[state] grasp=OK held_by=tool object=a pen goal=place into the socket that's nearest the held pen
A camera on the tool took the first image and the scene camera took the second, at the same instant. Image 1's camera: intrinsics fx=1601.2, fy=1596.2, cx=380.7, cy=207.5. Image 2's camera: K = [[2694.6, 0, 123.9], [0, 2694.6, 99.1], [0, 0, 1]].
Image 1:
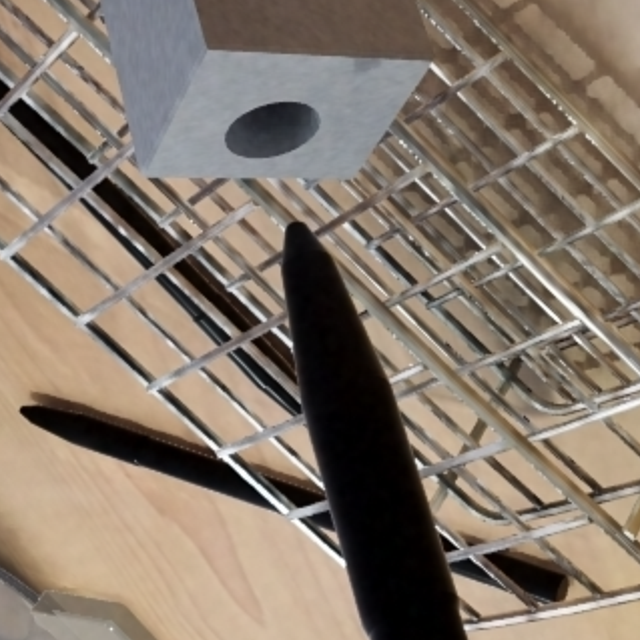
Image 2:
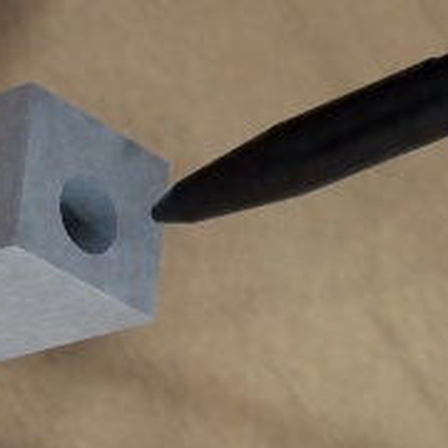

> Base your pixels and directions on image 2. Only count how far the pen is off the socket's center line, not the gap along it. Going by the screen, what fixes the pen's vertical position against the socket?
Bring it higher
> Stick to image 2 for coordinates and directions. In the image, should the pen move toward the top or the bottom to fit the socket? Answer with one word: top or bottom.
top
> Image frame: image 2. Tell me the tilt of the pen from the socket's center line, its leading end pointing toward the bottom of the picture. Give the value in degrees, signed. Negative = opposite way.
5
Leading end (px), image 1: (295, 225)
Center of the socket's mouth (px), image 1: (272, 130)
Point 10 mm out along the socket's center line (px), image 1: (296, 215)
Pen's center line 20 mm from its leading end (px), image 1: (346, 401)
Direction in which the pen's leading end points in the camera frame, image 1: [-0.26, -0.79, 0.56]
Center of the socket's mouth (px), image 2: (88, 213)
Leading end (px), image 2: (155, 215)
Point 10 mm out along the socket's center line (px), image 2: (154, 194)
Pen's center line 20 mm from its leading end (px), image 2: (291, 159)
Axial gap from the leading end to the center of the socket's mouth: 9.7 mm
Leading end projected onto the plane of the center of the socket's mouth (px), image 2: (91, 233)
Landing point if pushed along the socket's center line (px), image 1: (272, 143)
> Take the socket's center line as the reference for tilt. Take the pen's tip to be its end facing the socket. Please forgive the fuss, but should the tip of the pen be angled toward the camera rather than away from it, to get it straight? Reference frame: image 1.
Yes
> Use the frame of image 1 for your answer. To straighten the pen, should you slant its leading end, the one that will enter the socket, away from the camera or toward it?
toward
